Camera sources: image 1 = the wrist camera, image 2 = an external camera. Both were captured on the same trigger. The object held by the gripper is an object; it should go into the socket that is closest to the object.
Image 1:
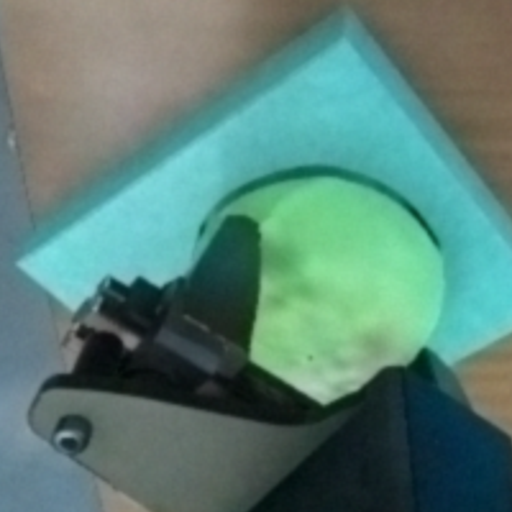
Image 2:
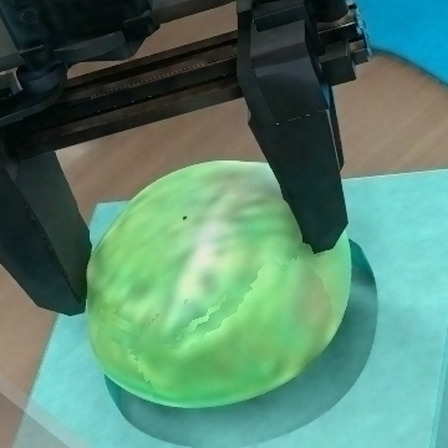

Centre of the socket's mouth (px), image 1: (315, 276)
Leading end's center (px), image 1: (317, 282)
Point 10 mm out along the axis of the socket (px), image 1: (313, 300)
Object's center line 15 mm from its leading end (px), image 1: (312, 321)
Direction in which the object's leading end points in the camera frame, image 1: [-0.02, -0.51, 0.86]
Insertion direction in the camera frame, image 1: [-0.04, -0.51, 0.86]
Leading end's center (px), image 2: (224, 300)
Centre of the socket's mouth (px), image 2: (242, 330)
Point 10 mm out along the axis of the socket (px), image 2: (227, 301)
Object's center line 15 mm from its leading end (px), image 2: (201, 255)
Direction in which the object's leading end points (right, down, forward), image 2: [0.33, 0.70, 0.63]
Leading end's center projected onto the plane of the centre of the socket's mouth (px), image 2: (235, 321)
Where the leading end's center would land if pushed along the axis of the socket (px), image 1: (318, 265)
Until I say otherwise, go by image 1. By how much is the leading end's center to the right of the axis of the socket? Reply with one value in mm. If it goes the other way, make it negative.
+1
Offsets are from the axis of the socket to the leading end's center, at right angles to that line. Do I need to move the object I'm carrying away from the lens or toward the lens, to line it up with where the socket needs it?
I need to move it away from the lens.
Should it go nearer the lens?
No
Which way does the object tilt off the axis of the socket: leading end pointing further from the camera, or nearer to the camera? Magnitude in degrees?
0.2 deg further
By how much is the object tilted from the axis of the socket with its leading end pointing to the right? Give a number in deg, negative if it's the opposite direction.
+1.2
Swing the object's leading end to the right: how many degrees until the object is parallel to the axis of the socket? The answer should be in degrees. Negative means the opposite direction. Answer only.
-1.2
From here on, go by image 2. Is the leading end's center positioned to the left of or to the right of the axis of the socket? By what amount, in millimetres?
1 mm left
